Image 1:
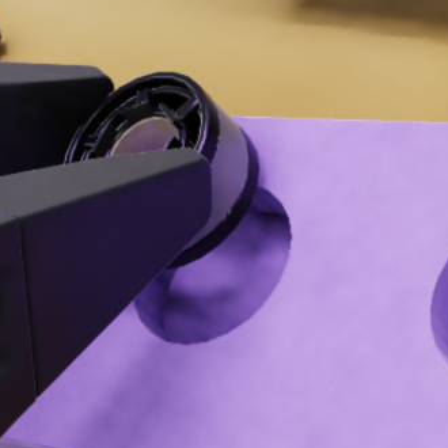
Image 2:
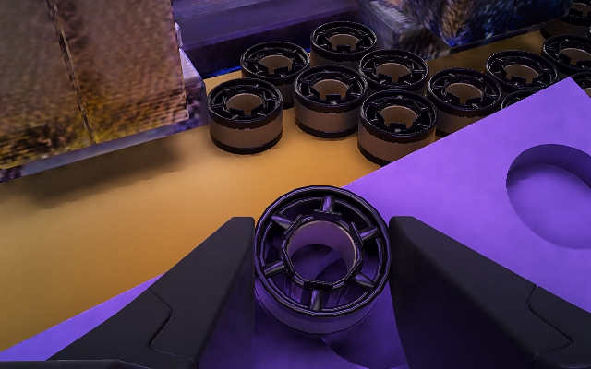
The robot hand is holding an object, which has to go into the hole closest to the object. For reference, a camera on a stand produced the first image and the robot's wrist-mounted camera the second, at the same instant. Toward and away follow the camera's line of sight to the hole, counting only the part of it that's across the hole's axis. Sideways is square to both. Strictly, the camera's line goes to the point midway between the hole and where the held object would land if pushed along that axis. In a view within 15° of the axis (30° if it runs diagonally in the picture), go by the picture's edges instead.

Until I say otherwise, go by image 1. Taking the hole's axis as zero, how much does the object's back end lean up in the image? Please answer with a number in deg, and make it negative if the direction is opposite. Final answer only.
-1
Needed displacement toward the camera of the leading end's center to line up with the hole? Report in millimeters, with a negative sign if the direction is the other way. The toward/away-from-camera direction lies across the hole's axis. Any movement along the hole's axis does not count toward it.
+11.8
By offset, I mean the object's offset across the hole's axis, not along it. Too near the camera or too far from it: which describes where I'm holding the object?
Too far from it.
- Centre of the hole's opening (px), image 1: (210,261)
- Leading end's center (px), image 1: (186,194)
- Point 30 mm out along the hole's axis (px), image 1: (92,151)
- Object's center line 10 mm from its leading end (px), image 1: (148,159)
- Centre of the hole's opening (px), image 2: (375,300)
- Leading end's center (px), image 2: (316,273)
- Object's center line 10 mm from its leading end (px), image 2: (321,255)
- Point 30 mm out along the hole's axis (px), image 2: (409,238)
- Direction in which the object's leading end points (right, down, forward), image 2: [-0.05, 0.47, 0.88]
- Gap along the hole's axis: 1.8 mm
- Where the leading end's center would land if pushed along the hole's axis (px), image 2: (315,276)
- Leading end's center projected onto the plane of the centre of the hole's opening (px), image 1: (192,200)
